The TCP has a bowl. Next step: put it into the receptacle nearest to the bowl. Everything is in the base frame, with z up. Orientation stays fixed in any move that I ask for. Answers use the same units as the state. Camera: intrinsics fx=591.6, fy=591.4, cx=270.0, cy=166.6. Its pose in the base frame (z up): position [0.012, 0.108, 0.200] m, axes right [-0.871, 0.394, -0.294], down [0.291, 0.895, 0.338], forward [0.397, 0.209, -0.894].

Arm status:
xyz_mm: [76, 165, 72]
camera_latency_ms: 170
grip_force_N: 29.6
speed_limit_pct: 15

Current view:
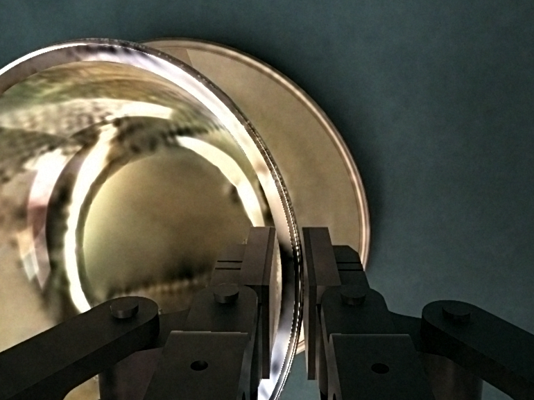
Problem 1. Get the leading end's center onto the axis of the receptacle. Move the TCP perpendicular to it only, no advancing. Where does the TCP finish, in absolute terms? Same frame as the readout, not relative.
[75, 164, 72]

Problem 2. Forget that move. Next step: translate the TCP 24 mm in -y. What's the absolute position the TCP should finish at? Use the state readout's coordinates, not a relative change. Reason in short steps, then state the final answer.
Now at [76, 165, 72]
Move by [0, -24, 0]
x: 76 + 0 = 76
y: 165 - 24 = 141
z: 72 + 0 = 72
Answer: [76, 141, 72]
